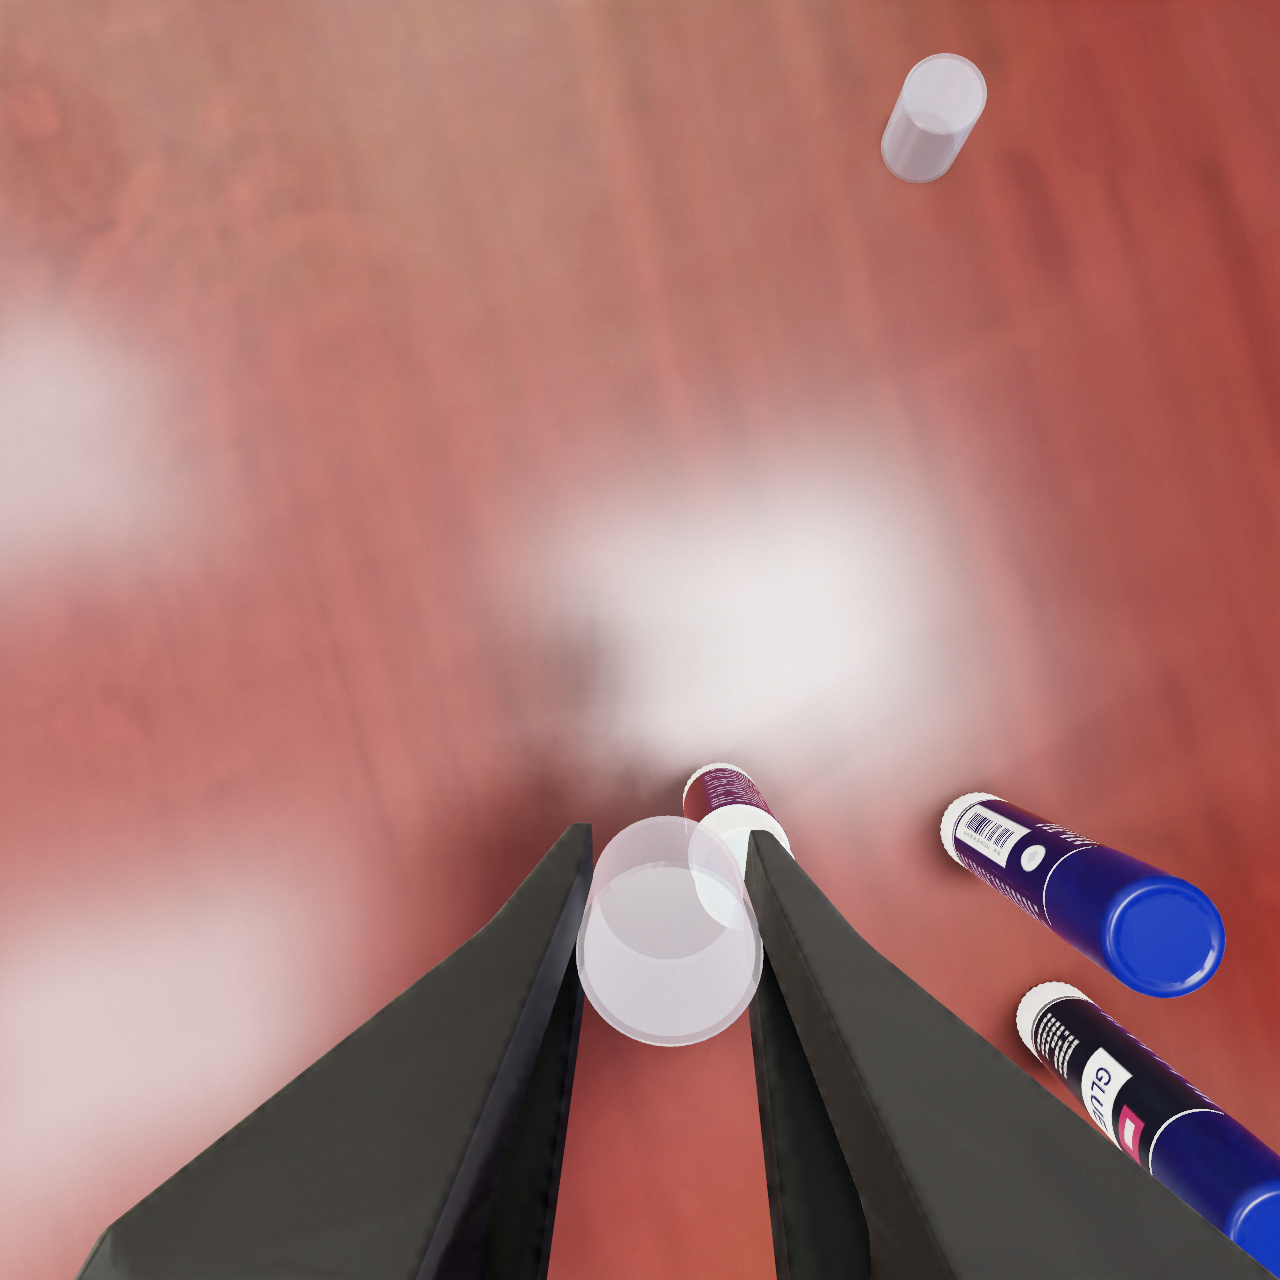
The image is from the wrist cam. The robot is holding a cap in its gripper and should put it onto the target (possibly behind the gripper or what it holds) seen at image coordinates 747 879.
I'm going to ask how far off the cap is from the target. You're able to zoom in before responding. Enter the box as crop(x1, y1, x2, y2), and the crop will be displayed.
crop(450, 670, 860, 1080)
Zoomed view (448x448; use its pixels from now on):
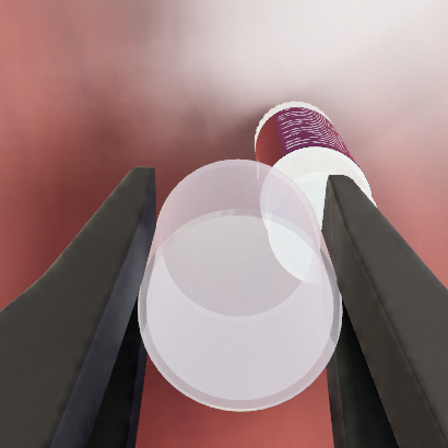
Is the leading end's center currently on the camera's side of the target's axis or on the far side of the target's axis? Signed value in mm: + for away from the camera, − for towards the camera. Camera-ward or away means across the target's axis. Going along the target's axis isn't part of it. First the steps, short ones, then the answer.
Leading end at [237, 241], target at [324, 229]
Gap along the axis ≈ 38.6 mm
Pushed straight on, it lands at [238, 179]
Its miss has a component of 63.2 px towards the camera
Scale that way ≈ 5.09 px/mm
Offset = 63.2 / 5.09 = 12.4 mm
Final answer: -12.4
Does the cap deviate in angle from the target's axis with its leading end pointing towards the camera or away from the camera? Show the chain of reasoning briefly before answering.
If it were straight, the cap would be seen about 17° from end-on
It's seen about 20° from end-on
Its rear end leans 20 - 17 = 3° away from the camera, so its leading end points towards the camera
Final answer: Towards
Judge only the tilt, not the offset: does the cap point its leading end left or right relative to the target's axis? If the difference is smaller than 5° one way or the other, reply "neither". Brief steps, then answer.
Leading end at [237, 241]
20 mm back along its center line: [239, 296]
If it were straight, that would be at [236, 290]
The difference has a component of 1.4 px right
At about 7.83 px/mm, that's 1.4 / 7.83 = 0.2 mm
Its rear end leans asin(0.2 / 20) = 1° that way, so its leading end points left
Final answer: neither
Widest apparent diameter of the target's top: 115 px
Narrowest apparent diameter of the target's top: 112 px
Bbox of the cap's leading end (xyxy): [155, 159, 319, 322]
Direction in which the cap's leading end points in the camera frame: [0.02, -0.02, 1.00]
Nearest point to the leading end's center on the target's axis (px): [350, 306]
